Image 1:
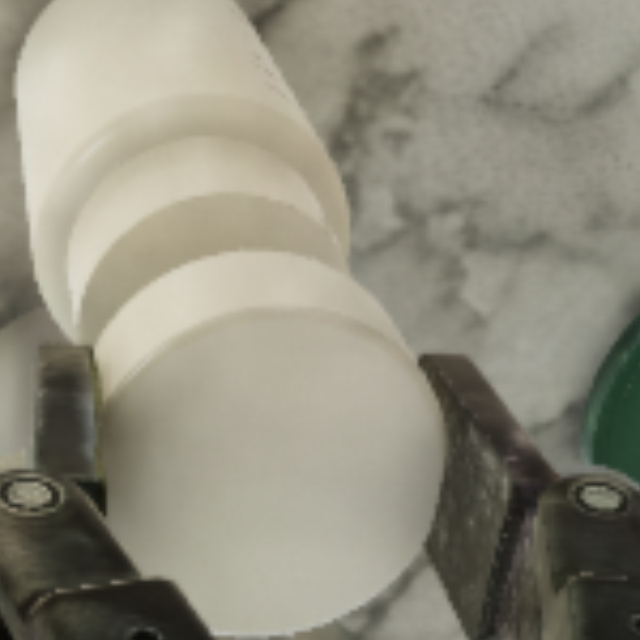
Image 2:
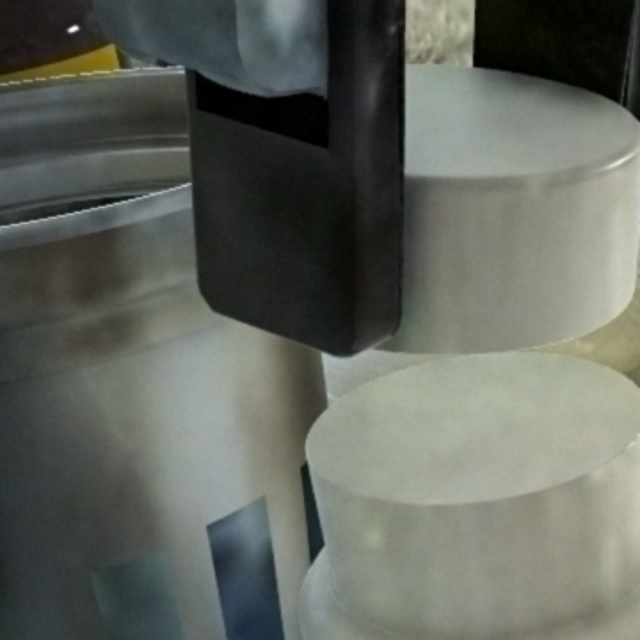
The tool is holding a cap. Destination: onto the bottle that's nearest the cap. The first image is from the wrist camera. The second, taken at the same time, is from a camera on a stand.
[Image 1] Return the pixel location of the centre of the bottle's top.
[219, 323]
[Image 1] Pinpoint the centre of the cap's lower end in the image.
[248, 414]
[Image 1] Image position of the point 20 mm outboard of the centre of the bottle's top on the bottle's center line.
[245, 404]
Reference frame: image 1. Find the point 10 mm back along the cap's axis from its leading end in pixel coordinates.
[260, 450]
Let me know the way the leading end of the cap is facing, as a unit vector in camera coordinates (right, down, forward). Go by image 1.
[-0.01, -0.35, 0.94]
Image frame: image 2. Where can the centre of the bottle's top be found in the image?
[475, 419]
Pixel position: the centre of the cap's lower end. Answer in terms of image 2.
[434, 272]
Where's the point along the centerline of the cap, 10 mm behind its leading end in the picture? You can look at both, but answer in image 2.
[436, 189]
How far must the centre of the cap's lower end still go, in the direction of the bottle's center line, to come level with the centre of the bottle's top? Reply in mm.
19 mm
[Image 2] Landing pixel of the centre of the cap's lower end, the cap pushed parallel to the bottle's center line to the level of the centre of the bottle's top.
[455, 419]
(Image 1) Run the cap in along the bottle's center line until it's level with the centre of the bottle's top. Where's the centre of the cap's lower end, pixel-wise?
[224, 338]
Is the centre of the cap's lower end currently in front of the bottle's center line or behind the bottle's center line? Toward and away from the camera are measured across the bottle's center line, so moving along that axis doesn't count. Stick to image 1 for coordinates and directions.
behind
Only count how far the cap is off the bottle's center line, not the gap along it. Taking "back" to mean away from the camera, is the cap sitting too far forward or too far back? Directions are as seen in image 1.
too far back
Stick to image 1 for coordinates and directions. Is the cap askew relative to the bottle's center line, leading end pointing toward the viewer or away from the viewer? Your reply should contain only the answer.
away
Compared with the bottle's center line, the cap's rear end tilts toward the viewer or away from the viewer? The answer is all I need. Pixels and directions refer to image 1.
toward
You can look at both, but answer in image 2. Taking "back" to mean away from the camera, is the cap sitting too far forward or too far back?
too far back
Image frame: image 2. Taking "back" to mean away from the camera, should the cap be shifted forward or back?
forward
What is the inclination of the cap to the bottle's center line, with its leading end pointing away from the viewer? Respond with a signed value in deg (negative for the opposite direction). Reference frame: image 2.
3
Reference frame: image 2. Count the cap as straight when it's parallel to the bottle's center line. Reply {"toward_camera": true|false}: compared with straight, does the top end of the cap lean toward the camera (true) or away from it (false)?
{"toward_camera": true}
